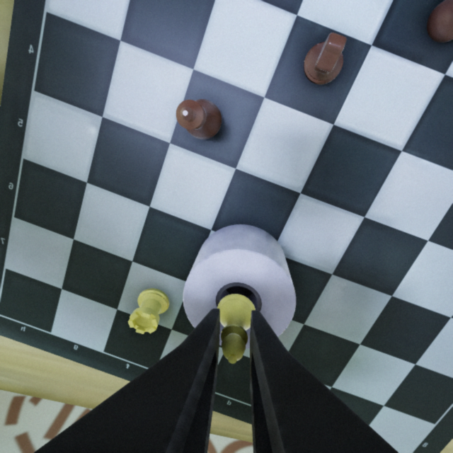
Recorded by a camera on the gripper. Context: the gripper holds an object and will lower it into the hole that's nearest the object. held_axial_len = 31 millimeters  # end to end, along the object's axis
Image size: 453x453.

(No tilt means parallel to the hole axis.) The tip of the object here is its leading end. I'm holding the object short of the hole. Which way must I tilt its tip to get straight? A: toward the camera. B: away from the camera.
A

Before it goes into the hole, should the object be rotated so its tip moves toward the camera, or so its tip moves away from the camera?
It should be rotated so its tip moves toward the camera.
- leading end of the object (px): (236, 310)
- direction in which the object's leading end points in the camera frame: [0.05, -0.20, 0.98]
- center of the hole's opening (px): (238, 302)

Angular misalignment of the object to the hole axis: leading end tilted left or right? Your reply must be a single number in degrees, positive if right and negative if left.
-1
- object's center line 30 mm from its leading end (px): (234, 354)
